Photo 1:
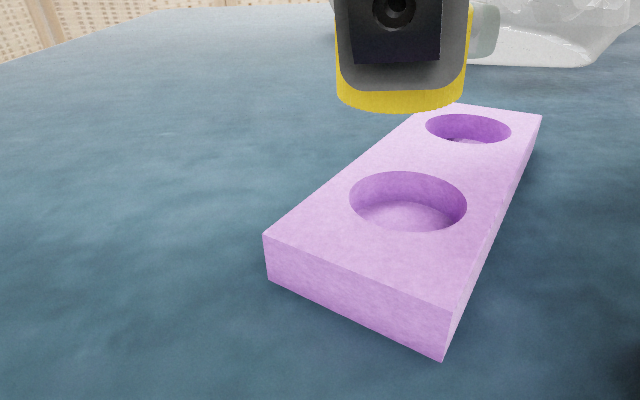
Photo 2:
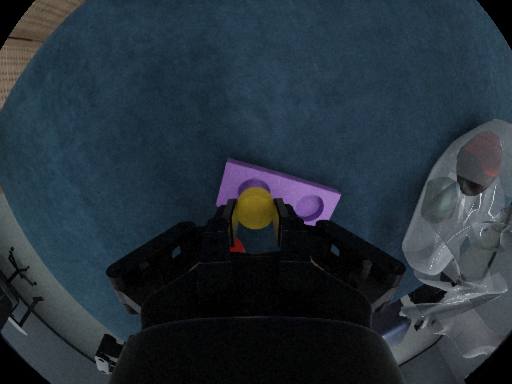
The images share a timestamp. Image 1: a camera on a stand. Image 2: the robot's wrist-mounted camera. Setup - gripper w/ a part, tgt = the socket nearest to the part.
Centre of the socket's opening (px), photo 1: (406, 197)
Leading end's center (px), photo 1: (397, 90)
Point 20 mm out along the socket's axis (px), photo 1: (413, 130)
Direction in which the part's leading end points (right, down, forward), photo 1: [0.07, 0.81, 0.58]
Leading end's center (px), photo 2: (255, 203)
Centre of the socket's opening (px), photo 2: (253, 194)
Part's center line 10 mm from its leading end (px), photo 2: (255, 208)
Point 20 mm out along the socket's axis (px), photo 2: (254, 203)
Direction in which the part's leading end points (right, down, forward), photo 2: [0.01, -0.37, 0.93]
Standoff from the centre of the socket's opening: 29.7 mm
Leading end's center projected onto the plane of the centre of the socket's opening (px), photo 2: (254, 189)
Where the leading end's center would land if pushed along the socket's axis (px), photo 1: (389, 195)
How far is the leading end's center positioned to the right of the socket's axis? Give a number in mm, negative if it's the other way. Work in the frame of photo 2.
0.7
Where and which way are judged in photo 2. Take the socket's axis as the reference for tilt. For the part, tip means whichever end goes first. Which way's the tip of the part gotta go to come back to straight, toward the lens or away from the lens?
Toward
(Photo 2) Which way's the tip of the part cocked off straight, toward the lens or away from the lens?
Away
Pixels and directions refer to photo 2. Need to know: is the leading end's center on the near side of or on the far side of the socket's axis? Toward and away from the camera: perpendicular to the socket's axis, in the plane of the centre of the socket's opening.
Near side
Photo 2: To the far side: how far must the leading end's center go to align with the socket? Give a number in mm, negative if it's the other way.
4.6
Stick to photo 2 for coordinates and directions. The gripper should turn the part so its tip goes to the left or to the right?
So the tip goes to the left.
